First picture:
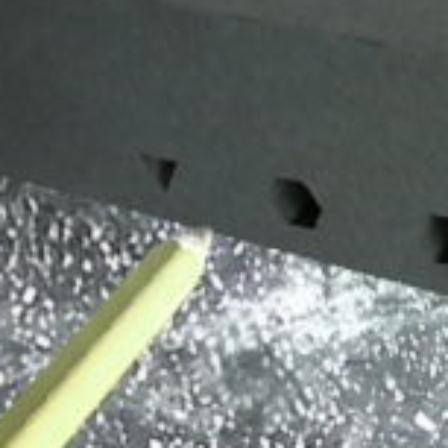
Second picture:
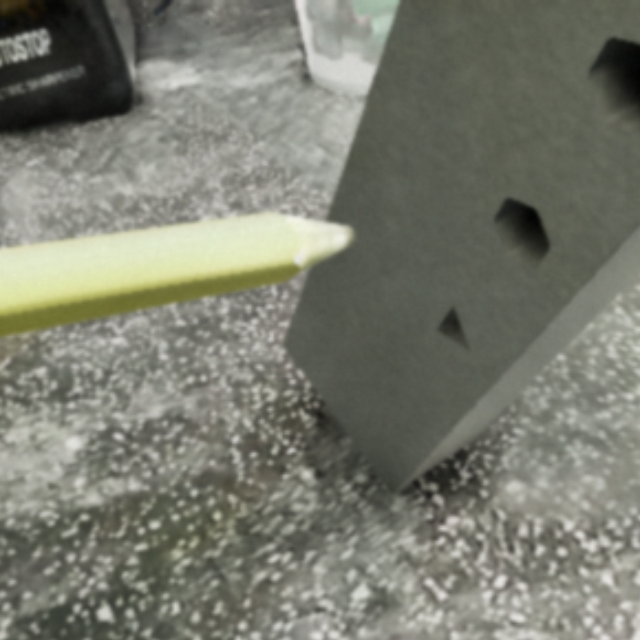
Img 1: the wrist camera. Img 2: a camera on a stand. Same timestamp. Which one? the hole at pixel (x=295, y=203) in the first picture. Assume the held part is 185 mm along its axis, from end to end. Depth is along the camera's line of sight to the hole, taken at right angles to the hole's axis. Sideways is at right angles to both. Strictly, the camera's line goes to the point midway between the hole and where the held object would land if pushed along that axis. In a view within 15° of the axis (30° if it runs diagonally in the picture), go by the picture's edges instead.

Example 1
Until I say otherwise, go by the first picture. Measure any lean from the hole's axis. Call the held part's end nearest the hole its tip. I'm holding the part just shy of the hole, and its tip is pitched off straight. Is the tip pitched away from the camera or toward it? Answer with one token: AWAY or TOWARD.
AWAY
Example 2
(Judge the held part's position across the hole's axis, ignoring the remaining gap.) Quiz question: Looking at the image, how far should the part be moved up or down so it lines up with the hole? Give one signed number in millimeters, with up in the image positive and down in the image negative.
-6.6 mm
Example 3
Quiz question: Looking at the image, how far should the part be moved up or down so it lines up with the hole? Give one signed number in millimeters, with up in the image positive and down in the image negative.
-6.6 mm
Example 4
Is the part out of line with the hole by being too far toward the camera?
Yes
